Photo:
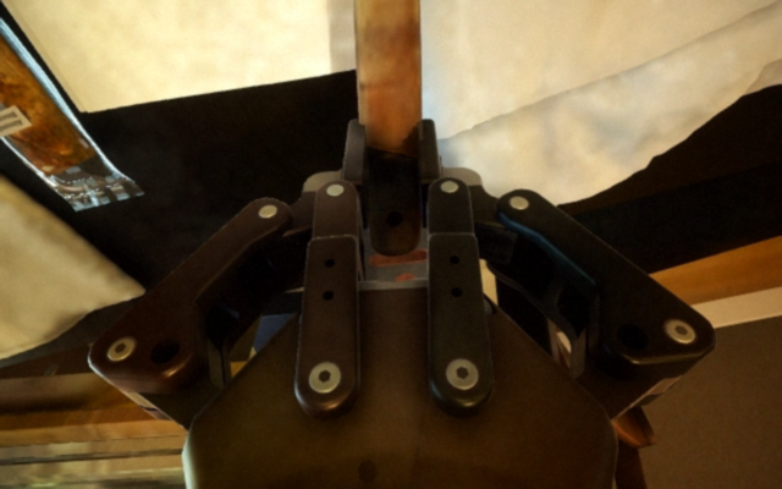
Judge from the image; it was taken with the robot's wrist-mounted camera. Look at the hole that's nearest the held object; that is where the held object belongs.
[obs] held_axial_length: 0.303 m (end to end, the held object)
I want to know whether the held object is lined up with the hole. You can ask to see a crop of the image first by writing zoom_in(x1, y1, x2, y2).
zoom_in(270, 60, 520, 310)
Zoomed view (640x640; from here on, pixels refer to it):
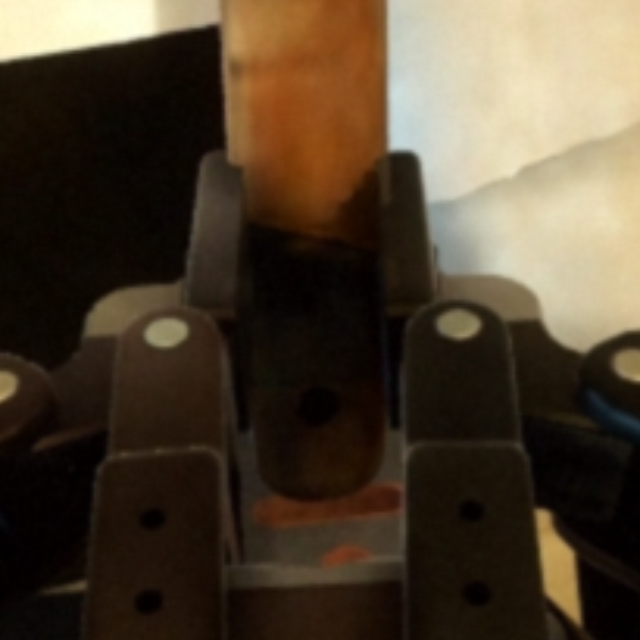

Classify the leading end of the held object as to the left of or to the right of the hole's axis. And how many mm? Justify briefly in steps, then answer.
Leading end at (320, 489), hole at (335, 503)
Gap along the axis ≈ 1.4 mm
Pushed straight in, it lands at (321, 495)
Its miss has a component of 14.4 px left
Scale that way ≈ 5.59 px/mm
Offset = 14.4 / 5.59 = 2.6 mm
Answer: Left, 2.6 mm

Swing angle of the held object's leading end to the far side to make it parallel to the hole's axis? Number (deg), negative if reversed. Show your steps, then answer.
Leading end at (320, 489)
50 mm back along its center line: (309, 231)
If it were straight, that would be at (309, 234)
The difference has a component of 3.5 px to the far side
At about 3.11 px/mm, that's 3.5 / 3.11 = 1.1 mm
Its tail end leans asin(1.1 / 50) = 1° that way, so its leading end points to the near side
Answer: 1
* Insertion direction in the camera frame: [0.04, 0.77, 0.64]
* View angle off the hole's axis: 49°
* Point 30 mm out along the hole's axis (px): (331, 362)
